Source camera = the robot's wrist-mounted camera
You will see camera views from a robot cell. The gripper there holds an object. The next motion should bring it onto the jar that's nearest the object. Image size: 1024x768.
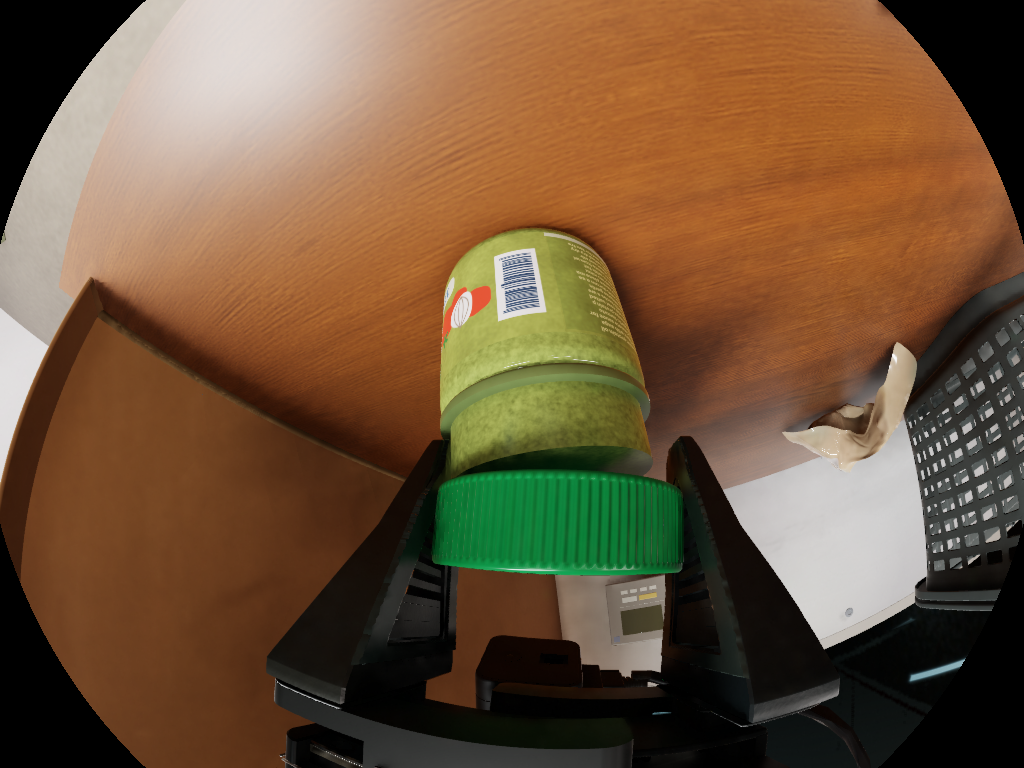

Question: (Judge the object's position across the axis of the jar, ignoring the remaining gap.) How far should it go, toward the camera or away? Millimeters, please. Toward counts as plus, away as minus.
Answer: -4 mm
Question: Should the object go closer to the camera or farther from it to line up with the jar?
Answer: Farther
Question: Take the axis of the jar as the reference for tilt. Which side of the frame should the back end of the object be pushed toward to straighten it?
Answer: Right
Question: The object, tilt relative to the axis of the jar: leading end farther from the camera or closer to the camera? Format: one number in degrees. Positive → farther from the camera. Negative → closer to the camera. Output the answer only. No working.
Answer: 0
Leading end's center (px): [560, 503]
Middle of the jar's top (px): [552, 483]
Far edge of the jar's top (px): [555, 504]
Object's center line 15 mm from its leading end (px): [557, 556]
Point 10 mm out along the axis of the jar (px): [556, 516]
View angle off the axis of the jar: 75 degrees
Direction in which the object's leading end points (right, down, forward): [0.08, -0.87, 0.49]
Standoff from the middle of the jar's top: 7 mm
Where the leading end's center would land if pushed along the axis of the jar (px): [557, 479]
